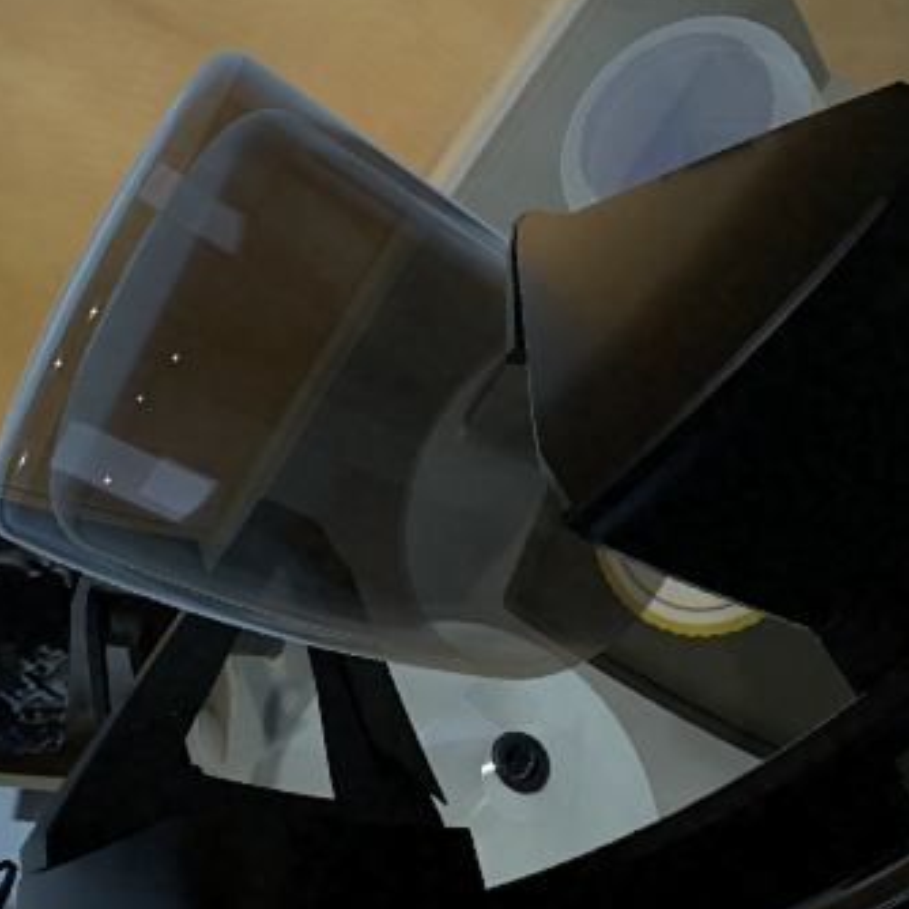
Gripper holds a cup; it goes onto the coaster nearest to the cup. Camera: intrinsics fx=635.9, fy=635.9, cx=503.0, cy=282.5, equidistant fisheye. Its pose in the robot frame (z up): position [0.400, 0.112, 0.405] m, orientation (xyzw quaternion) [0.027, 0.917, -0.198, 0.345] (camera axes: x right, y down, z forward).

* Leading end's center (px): x=523, y=489
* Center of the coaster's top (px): x=699, y=510
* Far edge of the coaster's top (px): x=593, y=497
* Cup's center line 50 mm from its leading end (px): x=296, y=387
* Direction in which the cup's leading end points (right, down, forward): [0.66, 0.48, 0.57]
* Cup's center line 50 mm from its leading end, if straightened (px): x=293, y=442
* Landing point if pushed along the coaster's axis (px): x=711, y=514
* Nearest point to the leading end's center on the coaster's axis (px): x=507, y=483

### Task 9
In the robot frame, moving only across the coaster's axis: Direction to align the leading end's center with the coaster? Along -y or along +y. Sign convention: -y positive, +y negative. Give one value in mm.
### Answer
1

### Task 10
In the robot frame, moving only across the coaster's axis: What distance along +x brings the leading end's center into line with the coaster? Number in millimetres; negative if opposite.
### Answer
4

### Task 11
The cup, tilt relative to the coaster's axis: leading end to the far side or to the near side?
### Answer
Near side

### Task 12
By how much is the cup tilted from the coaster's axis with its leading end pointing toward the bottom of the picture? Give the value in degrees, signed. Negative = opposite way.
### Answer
9

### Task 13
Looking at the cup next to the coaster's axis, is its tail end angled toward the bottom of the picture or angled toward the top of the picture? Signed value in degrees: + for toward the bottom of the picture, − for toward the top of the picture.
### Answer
-9

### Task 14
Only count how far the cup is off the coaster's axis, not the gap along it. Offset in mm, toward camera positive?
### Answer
4 mm

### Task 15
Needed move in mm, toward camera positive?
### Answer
-4 mm

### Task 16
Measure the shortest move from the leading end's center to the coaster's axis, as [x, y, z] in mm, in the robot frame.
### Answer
[4.0, -1.1, 0.0]

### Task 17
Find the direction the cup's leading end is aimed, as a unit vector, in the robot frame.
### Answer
[-0.06, 0.16, -0.98]
